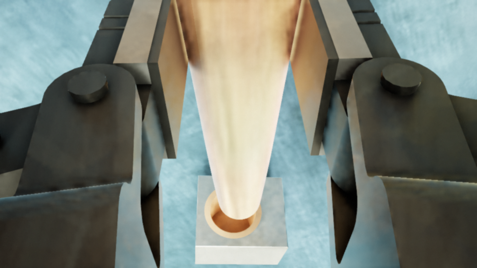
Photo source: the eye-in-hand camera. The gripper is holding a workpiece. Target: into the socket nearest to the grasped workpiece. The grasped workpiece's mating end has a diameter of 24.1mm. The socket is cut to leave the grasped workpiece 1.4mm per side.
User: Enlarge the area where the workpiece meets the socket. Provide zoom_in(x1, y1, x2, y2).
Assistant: zoom_in(140, 80, 320, 260)
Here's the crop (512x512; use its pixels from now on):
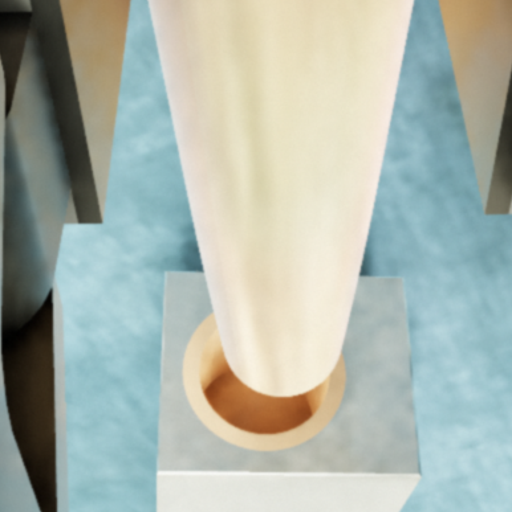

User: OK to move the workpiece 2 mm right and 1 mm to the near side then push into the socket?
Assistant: Not yet. That move goes the wrong way. Swing the workpiece's rear end 4° right and 9° to the far side, pivoting on its leading end. Move the workpiece 2 mm left and 1 mm to the near side. Then push it straight in.
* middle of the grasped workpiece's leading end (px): [282, 338]
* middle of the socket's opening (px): [264, 370]
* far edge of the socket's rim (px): [277, 312]
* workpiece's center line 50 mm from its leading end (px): [282, 251]
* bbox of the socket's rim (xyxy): [199, 311, 329, 434]
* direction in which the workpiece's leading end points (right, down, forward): [0.00, 0.41, 0.91]
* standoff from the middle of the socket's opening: 15 mm
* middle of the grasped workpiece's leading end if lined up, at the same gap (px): [271, 340]
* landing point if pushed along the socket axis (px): [275, 368]
